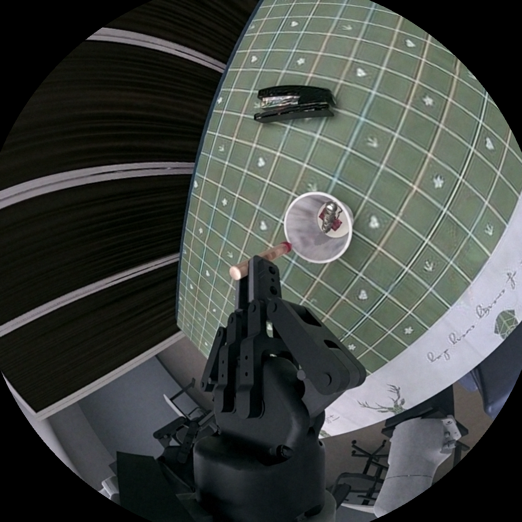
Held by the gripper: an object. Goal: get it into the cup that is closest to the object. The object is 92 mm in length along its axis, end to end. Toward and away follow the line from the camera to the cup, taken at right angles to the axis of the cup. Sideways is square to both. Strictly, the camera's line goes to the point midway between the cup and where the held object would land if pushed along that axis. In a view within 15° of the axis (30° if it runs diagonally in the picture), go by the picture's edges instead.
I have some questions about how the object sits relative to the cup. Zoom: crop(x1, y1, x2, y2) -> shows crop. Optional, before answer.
crop(230, 170, 390, 330)
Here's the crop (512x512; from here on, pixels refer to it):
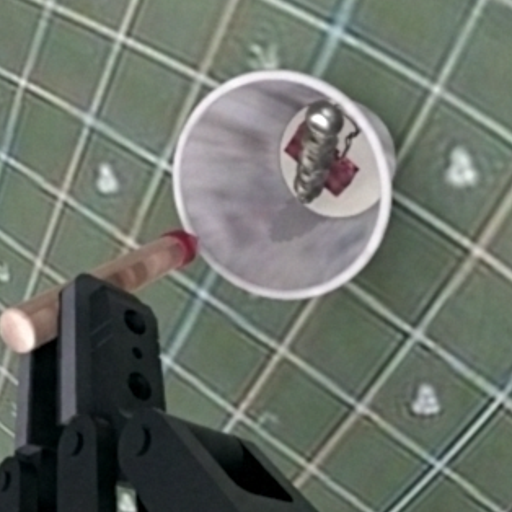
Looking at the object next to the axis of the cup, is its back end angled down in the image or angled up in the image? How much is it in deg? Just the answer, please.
0.4 deg up
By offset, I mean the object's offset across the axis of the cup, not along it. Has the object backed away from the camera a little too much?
Yes
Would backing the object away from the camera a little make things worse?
Yes
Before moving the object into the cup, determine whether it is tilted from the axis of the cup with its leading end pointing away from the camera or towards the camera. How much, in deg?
0.8 deg away
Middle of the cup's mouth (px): [274, 188]
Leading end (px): [197, 238]
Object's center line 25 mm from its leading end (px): [161, 256]
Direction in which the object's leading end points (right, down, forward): [0.57, -0.29, 0.77]
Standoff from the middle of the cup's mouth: 0.8 mm
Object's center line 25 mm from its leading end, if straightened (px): [161, 257]
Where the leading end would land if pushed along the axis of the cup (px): [198, 237]
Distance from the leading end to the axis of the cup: 32.9 mm
